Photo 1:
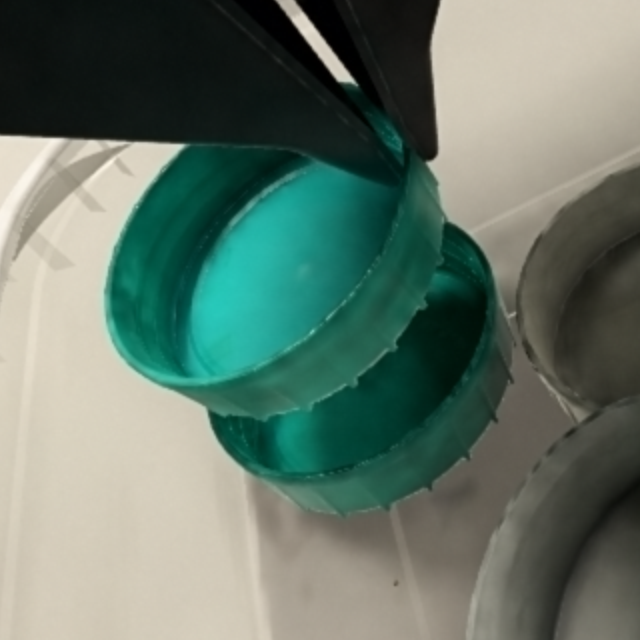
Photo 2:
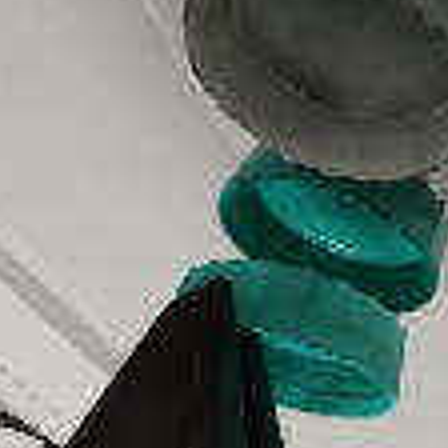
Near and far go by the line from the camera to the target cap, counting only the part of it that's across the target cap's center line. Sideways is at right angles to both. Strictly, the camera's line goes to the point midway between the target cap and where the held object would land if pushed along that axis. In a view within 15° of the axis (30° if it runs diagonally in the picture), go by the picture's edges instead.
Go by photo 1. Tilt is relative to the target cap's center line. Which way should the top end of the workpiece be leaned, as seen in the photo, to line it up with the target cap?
Right
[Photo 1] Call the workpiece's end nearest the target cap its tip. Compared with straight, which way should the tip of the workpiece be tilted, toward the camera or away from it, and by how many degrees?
Toward the camera, 5°
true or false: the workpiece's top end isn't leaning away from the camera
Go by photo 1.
true
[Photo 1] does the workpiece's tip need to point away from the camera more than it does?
no
